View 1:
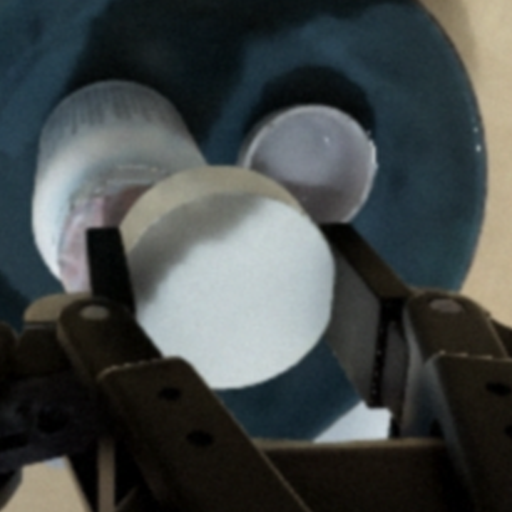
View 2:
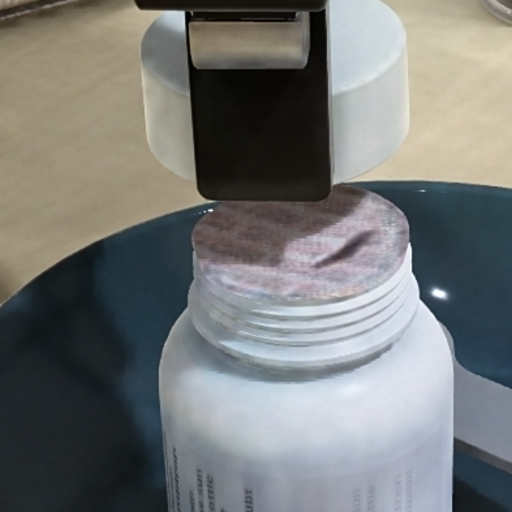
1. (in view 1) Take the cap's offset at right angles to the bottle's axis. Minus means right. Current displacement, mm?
-16 mm
